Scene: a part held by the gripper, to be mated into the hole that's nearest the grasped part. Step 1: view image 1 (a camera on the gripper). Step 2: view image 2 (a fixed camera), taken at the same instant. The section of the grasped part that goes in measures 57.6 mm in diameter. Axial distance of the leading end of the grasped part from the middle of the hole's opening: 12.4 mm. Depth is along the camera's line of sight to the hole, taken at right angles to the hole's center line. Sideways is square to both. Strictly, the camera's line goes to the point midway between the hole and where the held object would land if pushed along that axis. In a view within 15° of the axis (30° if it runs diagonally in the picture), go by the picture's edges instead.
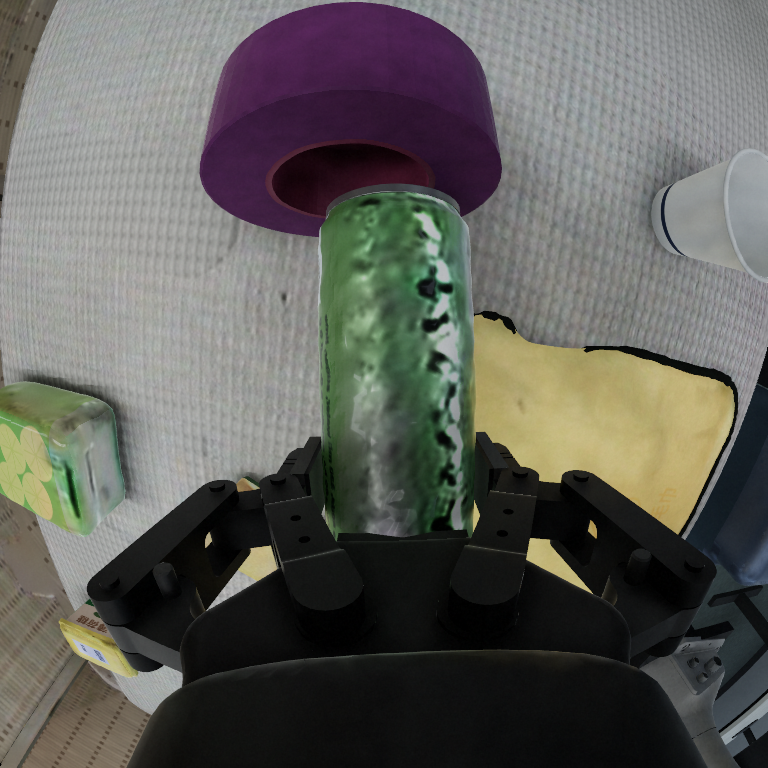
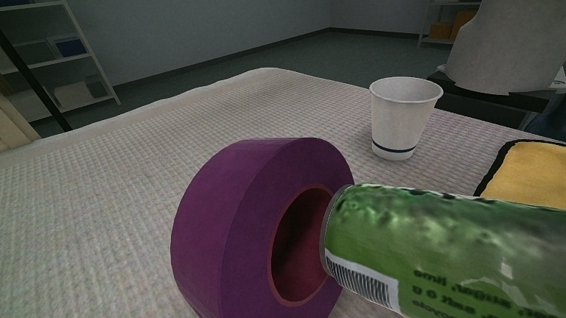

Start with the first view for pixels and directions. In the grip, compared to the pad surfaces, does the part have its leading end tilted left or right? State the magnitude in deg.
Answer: 0°

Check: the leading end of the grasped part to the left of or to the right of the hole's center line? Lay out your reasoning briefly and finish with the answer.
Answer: Leading end at [392, 213], hole at [350, 186]
Gap along the axis ≈ 12.4 mm
Pushed straight in, it lands at [392, 186]
Its miss has a component of 41.9 px right
Scale that way ≈ 2.52 px/mm
Offset = 41.9 / 2.52 = 16.6 mm
So: right

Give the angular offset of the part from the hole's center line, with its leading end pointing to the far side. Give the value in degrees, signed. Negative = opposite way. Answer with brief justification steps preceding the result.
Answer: If it were straight, the part would be seen about 65° from end-on
It's seen about 66° from end-on
Its tail end leans 66 - 65 = 1° to the far side, so its leading end points to the near side
So: -1

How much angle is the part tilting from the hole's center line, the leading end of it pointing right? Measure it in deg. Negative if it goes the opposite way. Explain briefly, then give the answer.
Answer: Leading end at [392, 213]
50 mm back along its center line: [396, 340]
If it were straight, that would be at [395, 339]
The difference has a component of 0.6 px right
At about 2.73 px/mm, that's 0.6 / 2.73 = 0.2 mm
Its tail end leans asin(0.2 / 50) = 0° that way
So: 0
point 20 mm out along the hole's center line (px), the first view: [349, 231]
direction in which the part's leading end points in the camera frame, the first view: [-0.02, -1.00, -0.03]
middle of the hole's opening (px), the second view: [310, 243]
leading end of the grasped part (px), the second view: [344, 229]
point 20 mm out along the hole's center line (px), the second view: [342, 254]
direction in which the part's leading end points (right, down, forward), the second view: [-0.74, -0.07, 0.67]
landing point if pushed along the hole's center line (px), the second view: [325, 223]
